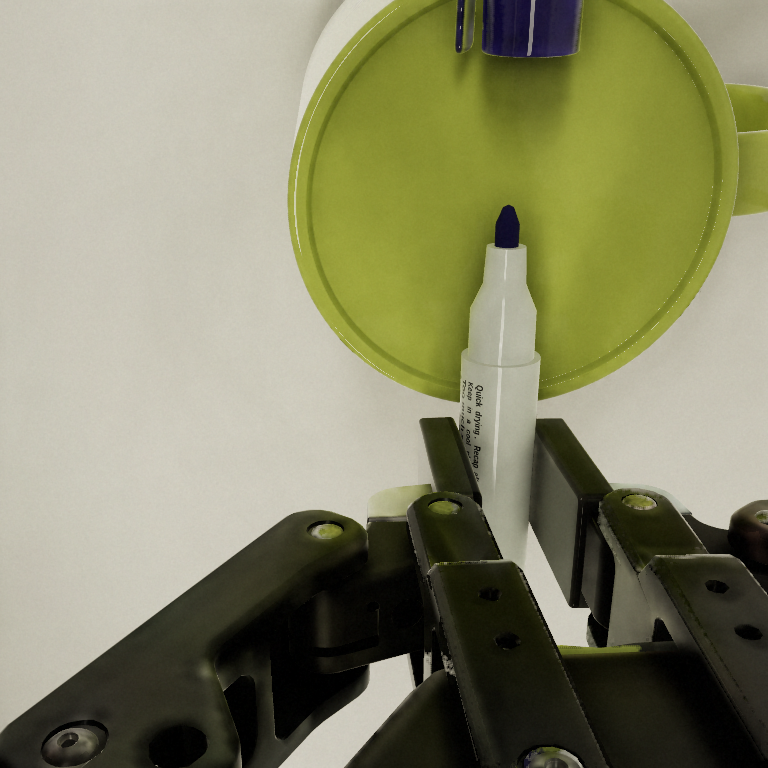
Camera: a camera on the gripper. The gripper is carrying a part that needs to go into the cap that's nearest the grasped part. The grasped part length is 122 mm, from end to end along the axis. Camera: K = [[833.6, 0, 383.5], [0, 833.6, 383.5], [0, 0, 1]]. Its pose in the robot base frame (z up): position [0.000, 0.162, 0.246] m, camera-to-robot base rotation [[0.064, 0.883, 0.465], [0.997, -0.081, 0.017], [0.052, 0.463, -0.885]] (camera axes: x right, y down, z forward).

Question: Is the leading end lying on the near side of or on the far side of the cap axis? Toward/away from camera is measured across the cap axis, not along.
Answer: far side
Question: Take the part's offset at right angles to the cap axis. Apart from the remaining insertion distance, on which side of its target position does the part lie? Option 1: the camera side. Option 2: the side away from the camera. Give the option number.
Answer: 2
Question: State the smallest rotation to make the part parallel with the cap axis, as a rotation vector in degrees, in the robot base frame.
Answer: [0, 8, 1]
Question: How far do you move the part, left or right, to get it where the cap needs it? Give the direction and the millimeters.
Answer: 2.1 mm right
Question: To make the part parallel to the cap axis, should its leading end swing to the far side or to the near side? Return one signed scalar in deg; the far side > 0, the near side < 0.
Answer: -8
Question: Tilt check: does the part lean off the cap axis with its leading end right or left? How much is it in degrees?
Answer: 0°
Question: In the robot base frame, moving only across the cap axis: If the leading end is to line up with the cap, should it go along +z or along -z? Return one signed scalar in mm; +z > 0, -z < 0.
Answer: +4.2
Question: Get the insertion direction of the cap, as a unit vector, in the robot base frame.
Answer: [-1.00, 0.05, 0.01]
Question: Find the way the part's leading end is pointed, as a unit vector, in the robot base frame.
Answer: [-0.99, 0.07, -0.13]
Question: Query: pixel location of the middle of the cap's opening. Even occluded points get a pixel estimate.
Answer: (530, 51)
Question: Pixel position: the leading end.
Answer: (508, 204)
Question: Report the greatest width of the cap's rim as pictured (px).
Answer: 83 px
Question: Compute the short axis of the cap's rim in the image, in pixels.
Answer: 10 px
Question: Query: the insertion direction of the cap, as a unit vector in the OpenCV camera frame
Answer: [-0.02, -0.88, -0.47]
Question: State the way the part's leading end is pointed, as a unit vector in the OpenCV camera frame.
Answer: [0.00, -0.94, -0.34]
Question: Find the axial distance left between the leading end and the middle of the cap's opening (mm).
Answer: 26.1 mm
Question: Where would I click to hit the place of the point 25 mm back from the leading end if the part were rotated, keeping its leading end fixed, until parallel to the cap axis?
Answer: (501, 331)
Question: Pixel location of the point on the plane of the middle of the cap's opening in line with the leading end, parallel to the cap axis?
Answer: (517, 49)
